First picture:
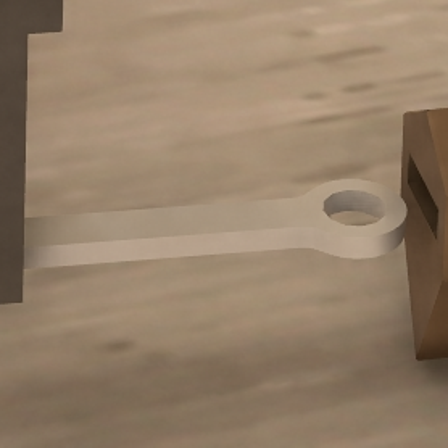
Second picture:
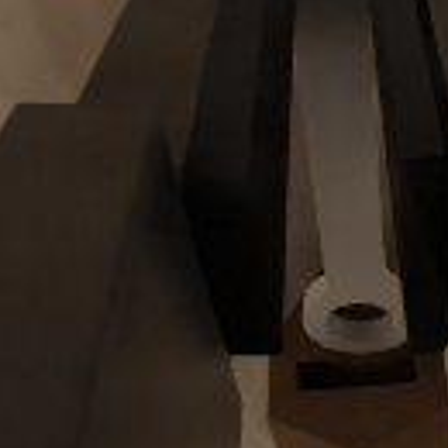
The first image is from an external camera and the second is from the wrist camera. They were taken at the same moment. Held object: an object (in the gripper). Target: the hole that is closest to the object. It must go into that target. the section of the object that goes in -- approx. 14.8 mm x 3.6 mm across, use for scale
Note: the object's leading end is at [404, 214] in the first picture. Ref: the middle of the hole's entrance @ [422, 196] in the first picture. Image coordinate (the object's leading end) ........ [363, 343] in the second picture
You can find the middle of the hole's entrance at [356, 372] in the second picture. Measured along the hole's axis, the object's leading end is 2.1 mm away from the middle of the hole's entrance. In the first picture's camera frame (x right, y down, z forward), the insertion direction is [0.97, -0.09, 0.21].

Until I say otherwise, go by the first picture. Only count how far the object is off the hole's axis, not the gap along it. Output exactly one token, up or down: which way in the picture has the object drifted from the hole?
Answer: down
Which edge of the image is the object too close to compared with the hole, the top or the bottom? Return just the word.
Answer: bottom
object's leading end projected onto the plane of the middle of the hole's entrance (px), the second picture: [364, 351]
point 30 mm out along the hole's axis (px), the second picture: [333, 230]
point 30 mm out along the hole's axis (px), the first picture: [214, 216]
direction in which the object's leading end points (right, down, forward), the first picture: [0.98, -0.07, 0.21]
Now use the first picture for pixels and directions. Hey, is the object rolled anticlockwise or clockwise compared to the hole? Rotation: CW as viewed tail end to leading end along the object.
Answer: clockwise
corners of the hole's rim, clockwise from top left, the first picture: [408, 152], [438, 209], [436, 240], [407, 182]
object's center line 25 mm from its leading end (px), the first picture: [232, 228]
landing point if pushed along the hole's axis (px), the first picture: [419, 213]
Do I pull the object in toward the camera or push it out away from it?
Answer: Pull it in toward the camera, 3.1 mm.
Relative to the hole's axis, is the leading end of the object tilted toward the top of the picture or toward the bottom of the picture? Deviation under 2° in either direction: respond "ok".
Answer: ok
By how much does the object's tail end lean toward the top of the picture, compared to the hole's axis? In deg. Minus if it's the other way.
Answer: 1
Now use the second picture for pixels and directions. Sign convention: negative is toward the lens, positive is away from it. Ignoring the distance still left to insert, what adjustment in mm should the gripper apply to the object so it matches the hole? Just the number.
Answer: -3.5
